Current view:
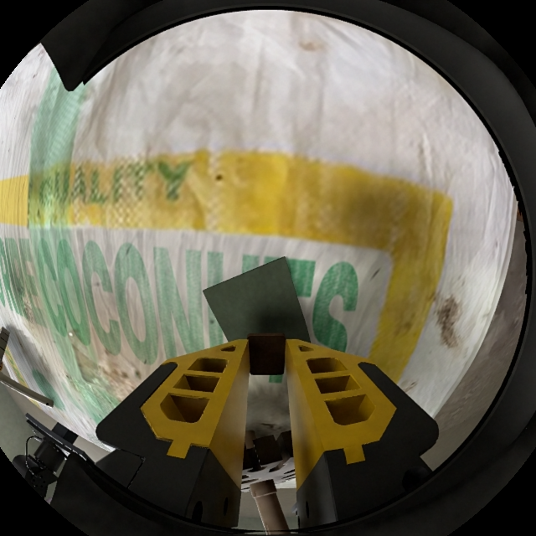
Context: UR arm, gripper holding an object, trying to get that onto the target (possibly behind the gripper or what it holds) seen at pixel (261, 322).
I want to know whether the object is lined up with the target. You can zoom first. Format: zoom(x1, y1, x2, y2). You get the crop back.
zoom(170, 190, 360, 380)
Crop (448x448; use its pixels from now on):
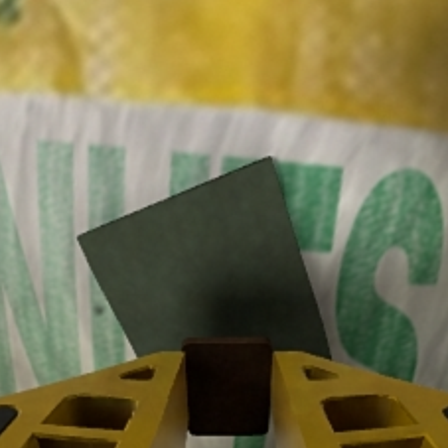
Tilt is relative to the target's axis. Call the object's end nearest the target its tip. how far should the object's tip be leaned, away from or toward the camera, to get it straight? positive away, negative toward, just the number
+3.5°
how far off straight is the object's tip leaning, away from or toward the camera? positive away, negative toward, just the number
-3.5°
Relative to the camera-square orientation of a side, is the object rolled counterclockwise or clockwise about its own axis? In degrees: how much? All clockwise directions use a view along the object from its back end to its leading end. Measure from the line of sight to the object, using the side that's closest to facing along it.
1.1 deg counterclockwise
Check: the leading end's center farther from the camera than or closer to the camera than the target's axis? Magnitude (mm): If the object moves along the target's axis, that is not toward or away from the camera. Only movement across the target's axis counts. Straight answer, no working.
1.9 mm farther
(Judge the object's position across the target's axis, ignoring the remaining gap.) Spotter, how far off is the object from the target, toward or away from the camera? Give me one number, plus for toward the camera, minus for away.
-1.9 mm
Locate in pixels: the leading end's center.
(227, 386)
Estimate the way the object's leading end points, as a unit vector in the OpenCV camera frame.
[0.00, -0.33, 0.94]
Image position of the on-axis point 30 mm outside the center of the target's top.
(211, 391)
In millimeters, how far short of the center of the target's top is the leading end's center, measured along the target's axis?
26.0 mm
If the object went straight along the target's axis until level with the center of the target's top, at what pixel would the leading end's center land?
(228, 318)
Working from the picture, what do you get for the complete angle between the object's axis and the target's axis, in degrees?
3.6
